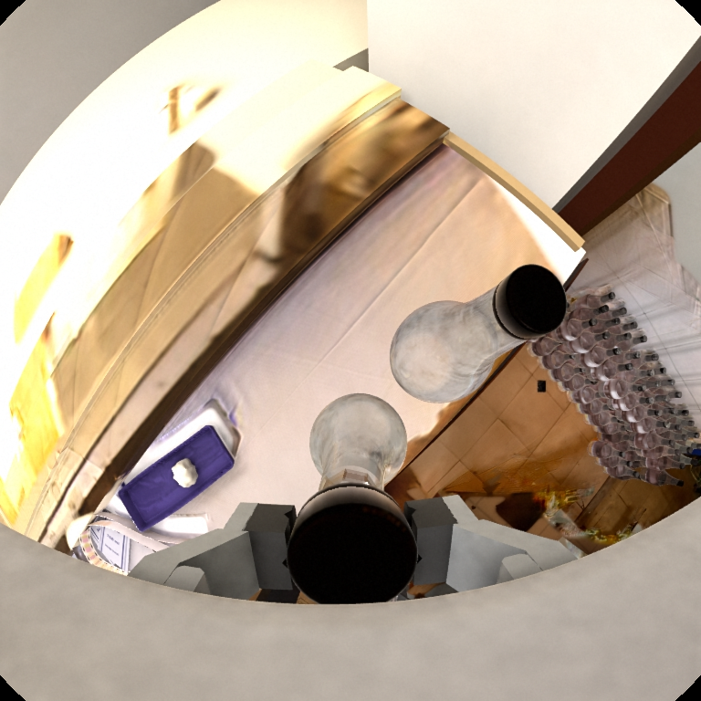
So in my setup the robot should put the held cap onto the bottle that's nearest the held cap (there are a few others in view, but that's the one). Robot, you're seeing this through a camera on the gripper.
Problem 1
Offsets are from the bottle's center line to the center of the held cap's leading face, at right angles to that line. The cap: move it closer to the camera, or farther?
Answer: Farther
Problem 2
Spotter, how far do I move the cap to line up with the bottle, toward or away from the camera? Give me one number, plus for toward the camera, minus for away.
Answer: -6.7 mm
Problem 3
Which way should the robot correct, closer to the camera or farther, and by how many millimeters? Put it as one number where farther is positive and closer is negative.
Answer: +6.7 mm
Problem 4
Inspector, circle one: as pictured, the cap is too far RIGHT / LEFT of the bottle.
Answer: Right
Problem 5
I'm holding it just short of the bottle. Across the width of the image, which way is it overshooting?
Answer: To the right.
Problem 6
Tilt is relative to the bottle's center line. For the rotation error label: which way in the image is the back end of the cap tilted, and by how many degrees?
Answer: Right, 5°
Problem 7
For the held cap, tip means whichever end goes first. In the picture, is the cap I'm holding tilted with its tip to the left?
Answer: Yes
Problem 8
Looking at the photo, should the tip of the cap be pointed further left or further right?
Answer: It should be pointed further right.
